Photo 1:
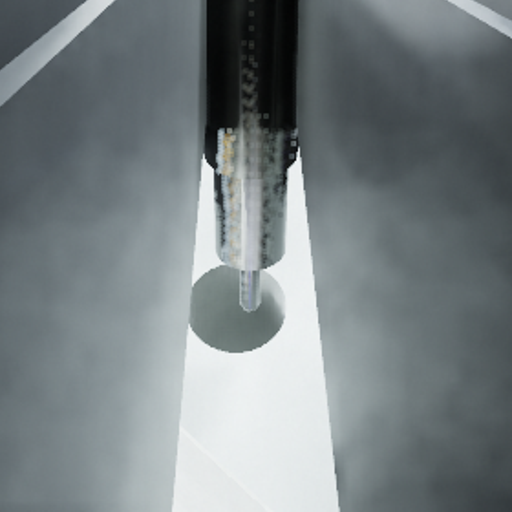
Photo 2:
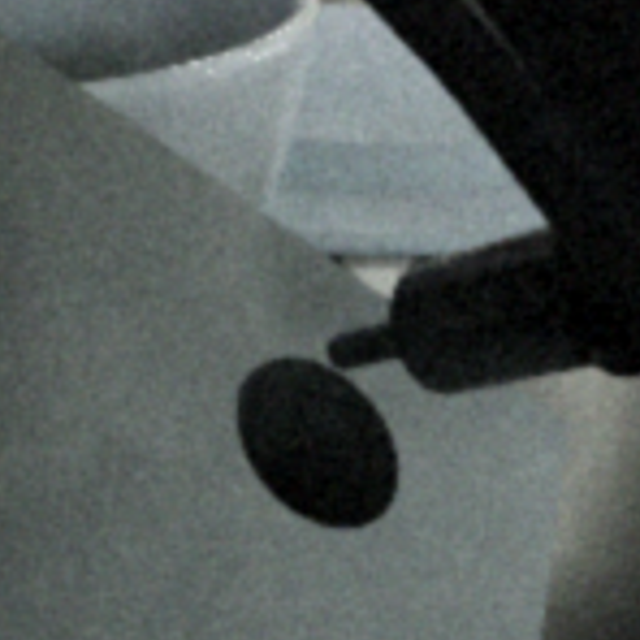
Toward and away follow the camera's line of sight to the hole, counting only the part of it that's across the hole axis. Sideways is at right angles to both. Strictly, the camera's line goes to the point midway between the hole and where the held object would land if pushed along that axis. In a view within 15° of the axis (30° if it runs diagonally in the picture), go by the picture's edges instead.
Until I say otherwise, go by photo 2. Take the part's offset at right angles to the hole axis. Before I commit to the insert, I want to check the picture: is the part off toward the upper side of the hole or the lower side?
It's off toward the upper side in the picture.
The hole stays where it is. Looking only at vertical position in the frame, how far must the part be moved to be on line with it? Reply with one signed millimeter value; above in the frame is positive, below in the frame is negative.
-3.7 mm
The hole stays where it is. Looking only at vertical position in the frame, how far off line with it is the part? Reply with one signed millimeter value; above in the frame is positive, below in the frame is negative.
+3.7 mm
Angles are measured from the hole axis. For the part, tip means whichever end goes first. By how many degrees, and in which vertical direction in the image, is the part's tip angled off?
18° up
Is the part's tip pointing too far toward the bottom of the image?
No
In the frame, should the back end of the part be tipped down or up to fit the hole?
up
